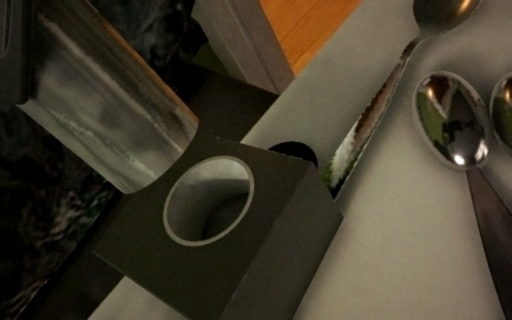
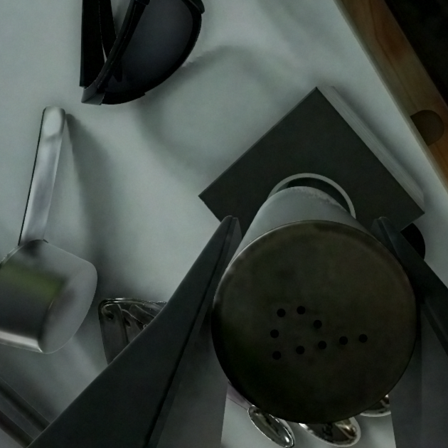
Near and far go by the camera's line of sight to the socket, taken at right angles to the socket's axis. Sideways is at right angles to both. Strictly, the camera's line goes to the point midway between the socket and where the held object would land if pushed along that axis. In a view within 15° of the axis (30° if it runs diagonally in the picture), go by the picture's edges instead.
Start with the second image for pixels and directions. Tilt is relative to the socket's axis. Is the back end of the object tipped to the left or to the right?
right

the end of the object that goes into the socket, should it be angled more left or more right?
right

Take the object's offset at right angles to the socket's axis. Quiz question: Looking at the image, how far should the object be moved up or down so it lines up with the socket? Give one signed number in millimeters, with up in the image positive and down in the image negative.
-2.2 mm

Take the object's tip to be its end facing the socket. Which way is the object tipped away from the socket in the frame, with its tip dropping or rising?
dropping

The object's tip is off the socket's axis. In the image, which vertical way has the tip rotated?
Down

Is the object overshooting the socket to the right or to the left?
right

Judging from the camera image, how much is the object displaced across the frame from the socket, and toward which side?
3.0 mm toward the right
